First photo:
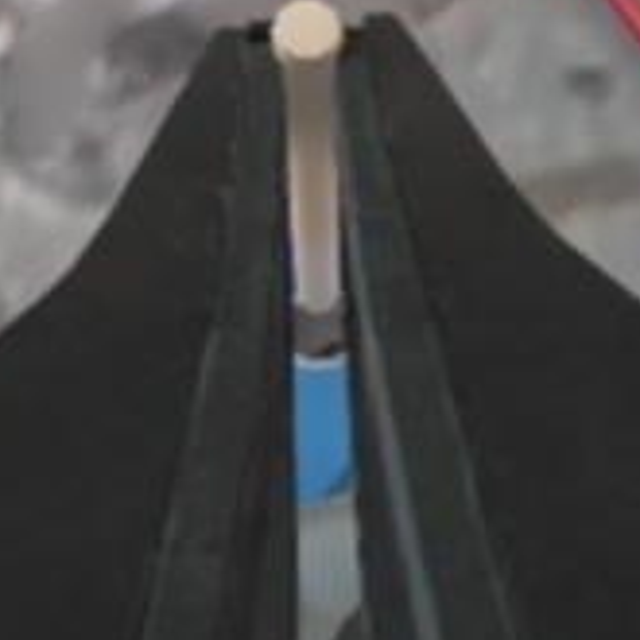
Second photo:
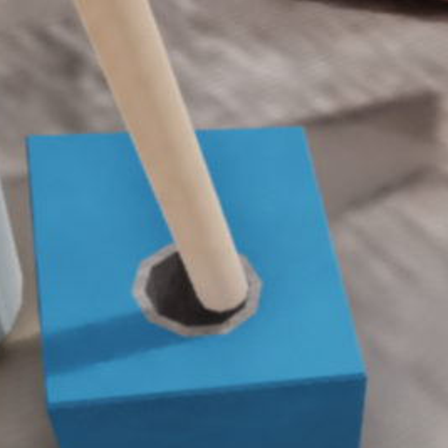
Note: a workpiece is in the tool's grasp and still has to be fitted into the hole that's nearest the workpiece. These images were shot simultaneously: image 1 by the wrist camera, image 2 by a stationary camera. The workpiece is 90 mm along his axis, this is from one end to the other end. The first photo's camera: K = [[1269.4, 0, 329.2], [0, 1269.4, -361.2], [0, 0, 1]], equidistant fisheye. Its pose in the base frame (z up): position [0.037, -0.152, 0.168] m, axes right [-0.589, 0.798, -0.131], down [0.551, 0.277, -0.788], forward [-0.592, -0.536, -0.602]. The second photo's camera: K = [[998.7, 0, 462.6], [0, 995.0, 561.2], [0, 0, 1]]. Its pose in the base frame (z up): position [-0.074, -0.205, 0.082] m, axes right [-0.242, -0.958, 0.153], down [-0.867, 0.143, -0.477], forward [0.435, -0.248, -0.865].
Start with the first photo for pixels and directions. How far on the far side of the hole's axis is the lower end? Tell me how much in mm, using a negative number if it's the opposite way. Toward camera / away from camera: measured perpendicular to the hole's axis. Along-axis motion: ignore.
3.5

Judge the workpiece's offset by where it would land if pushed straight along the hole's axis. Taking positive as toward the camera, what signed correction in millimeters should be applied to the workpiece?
+3.5 mm

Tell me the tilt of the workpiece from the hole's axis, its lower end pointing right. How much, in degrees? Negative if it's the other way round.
-4

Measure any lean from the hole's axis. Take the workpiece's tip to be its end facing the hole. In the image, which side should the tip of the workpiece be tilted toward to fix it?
Right

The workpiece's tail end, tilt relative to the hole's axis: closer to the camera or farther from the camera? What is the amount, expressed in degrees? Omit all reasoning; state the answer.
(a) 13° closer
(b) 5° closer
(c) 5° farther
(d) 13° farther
a

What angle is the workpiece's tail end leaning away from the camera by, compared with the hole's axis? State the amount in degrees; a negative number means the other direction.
-13
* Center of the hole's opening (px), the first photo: (320, 326)
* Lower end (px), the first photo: (318, 297)
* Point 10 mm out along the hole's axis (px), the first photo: (309, 298)
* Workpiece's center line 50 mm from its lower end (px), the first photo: (313, 192)
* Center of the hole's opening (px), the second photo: (197, 287)
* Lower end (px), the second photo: (224, 295)
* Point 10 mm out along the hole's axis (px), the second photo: (189, 207)
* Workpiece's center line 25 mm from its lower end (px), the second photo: (130, 50)
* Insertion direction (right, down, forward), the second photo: [-0.15, 0.48, 0.87]
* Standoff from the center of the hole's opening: 1.7 mm
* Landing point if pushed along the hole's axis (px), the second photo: (225, 308)
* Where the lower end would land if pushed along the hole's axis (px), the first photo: (320, 301)

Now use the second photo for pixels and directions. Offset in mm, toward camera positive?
2.8 mm

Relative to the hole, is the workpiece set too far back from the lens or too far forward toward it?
Too far forward toward the lens, 2.8 mm.
